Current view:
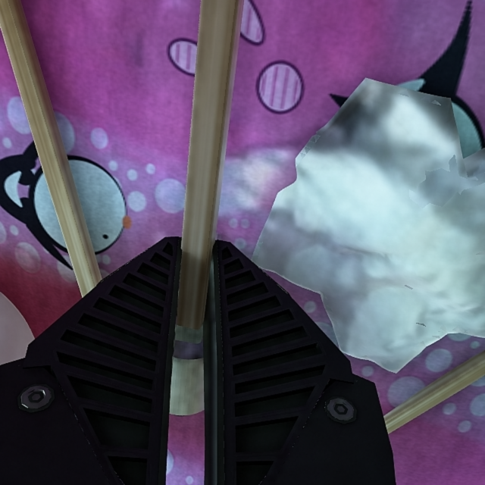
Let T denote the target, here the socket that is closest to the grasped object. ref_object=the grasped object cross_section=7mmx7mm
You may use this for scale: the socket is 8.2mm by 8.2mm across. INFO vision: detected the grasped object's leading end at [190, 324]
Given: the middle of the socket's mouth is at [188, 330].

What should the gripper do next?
Roll the grasped object 5 degrees counterclockwise, as seen from its back end. Then push it straight in.

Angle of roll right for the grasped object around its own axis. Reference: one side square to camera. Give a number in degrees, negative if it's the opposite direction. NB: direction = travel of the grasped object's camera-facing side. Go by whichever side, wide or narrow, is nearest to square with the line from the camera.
-12

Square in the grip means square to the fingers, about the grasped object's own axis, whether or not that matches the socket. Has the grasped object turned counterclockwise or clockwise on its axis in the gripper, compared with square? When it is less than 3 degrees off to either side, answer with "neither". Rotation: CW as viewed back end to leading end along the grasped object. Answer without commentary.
Clockwise
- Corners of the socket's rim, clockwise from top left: [176, 317], [205, 323], [200, 344], [169, 338]
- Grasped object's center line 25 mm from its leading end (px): [197, 248]
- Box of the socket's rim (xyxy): [169, 317, 205, 344]
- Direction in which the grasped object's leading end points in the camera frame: [-0.13, 0.81, 0.57]
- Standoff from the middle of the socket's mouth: 2.3 mm
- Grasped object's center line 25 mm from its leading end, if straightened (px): [198, 247]
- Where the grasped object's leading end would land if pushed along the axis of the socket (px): [189, 330]
